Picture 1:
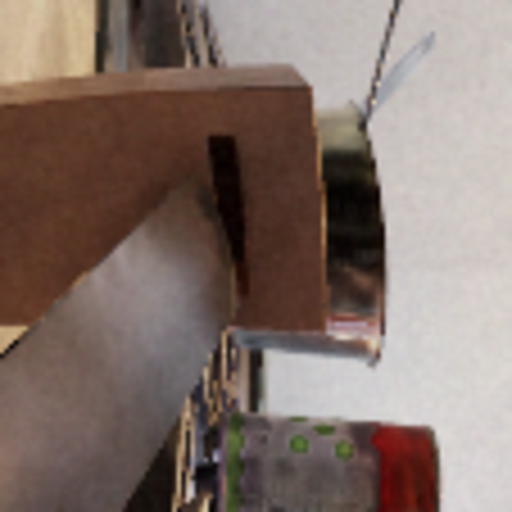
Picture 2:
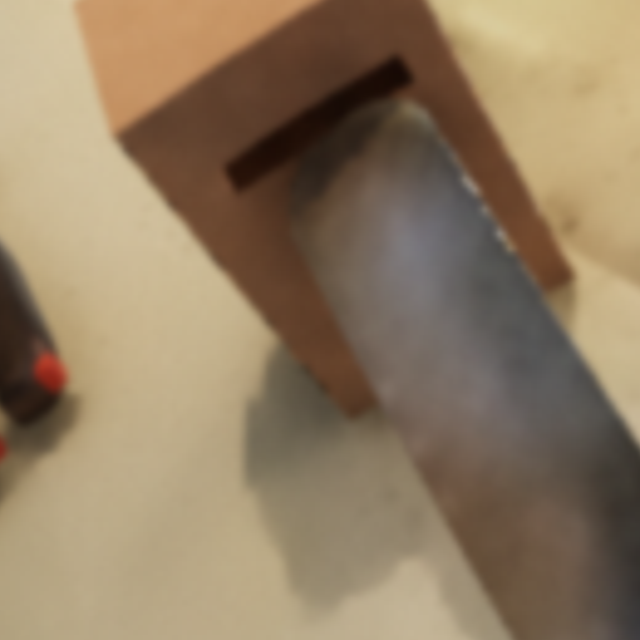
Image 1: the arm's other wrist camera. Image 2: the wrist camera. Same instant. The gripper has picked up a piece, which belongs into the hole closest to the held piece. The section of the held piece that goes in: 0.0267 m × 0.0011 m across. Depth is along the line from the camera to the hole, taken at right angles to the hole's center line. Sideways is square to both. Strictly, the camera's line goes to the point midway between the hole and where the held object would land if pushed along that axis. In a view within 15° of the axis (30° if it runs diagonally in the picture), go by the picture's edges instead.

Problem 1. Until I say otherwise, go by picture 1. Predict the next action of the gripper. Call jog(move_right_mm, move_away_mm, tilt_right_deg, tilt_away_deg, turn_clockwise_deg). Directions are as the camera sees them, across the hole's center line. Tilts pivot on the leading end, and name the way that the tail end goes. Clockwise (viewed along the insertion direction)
jog(1.5, -1.8, 11, -2, 14)

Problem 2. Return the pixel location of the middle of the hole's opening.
(229, 217)

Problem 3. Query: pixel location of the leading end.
(222, 228)

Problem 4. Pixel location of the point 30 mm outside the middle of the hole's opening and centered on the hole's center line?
(230, 268)

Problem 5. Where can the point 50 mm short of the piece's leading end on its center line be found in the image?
(153, 334)

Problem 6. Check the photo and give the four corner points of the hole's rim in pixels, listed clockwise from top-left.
(203, 135), (236, 134), (250, 297), (220, 296)

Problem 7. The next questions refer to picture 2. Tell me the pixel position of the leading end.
(332, 130)

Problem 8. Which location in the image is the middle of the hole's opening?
(314, 124)

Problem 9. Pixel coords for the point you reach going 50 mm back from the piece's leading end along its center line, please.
(478, 374)

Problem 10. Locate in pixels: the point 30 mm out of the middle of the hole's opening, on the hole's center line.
(373, 242)

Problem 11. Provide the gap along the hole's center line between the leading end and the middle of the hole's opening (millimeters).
2 mm

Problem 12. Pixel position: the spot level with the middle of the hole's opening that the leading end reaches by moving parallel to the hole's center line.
(329, 124)

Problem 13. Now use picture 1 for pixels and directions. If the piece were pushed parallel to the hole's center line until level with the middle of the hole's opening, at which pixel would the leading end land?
(222, 226)

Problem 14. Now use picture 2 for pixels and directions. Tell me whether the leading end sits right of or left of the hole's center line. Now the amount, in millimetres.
right, 2 mm

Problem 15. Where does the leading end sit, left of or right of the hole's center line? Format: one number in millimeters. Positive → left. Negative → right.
-2
